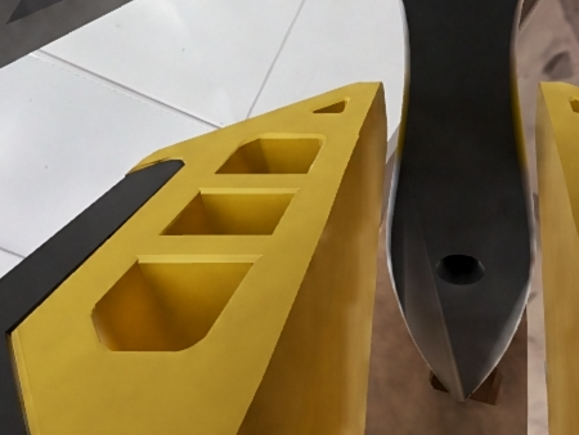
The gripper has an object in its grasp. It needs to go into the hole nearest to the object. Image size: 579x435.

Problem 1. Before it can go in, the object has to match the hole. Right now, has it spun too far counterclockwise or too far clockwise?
counterclockwise
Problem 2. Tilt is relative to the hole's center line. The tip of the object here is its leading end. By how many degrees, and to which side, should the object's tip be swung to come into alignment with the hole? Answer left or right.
9 degrees, left
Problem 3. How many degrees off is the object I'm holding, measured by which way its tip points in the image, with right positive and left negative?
9°
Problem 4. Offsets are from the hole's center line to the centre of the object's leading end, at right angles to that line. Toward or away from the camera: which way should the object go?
Away from the camera
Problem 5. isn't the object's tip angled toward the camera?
no
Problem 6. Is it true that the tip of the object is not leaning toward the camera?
Yes
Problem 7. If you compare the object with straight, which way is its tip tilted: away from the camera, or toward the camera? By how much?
Away from the camera, 14 degrees
